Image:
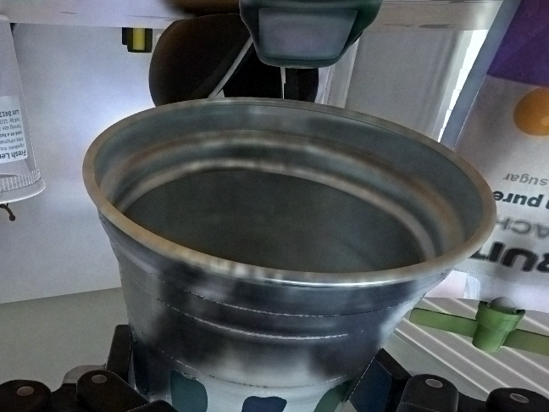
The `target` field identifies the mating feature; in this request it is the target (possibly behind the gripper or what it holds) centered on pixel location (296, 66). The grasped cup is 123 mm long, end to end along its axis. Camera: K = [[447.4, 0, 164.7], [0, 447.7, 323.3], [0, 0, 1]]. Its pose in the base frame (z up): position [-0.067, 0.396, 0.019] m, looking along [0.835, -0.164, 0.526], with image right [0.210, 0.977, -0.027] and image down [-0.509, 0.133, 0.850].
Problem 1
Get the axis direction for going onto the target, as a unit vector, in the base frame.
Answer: [0.00, 0.00, -1.00]

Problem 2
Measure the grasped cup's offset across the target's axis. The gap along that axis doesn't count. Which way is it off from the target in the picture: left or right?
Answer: Left

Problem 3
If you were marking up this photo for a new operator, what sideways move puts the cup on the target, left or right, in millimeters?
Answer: Right, 1 mm
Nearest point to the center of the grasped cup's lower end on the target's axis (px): (282, 154)

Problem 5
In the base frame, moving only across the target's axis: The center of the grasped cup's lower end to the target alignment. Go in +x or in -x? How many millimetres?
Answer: Can't tell exactly from this view: probably between 8 mm -x and 13 mm +x. I'd look again from closer, or from another side.
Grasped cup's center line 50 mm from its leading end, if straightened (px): (253, 329)
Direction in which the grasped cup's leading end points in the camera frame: [0.03, -0.72, -0.69]
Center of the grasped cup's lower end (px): (279, 158)
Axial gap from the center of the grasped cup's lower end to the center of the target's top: 20 mm

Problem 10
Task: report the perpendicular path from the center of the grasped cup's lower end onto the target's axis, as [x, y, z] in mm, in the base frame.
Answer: [4.7, 0.8, 0.0]
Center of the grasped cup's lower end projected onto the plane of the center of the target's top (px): (293, 66)

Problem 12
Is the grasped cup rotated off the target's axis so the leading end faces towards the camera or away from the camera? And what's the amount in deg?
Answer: Towards, 12°

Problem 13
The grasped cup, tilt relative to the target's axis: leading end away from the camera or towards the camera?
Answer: Towards

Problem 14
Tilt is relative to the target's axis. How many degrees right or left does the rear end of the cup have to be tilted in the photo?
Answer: 3° right.

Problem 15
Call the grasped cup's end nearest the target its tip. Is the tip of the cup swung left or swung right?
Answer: It's swung right.
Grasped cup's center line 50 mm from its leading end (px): (248, 309)
